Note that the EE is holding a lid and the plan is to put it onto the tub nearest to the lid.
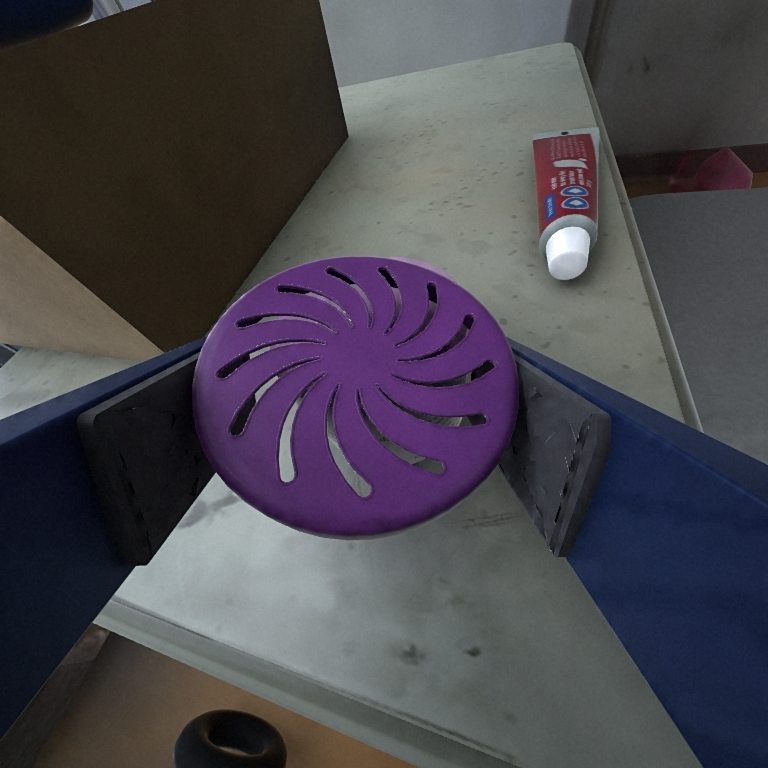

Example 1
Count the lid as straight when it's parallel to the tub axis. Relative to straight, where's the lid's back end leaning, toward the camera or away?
It's leaning toward the camera.

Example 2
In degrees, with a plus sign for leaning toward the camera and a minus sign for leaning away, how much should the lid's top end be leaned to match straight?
-7°

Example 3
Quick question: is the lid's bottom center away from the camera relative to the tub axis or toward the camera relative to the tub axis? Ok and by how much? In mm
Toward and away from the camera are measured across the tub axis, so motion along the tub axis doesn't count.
25.1 mm toward

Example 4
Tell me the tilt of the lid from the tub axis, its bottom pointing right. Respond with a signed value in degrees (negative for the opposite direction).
-12

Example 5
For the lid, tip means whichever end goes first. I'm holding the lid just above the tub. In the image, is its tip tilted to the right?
No
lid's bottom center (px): [360, 378]
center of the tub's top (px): [364, 320]
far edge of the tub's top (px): [341, 265]
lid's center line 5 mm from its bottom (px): [360, 365]
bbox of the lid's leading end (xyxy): [207, 279, 507, 539]
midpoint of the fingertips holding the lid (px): [363, 376]
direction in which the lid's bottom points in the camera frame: [-0.04, 0.52, 0.86]
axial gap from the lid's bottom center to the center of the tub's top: 7.7 mm
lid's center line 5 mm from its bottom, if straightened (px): [354, 364]
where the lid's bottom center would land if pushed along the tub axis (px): [369, 397]
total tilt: 14°
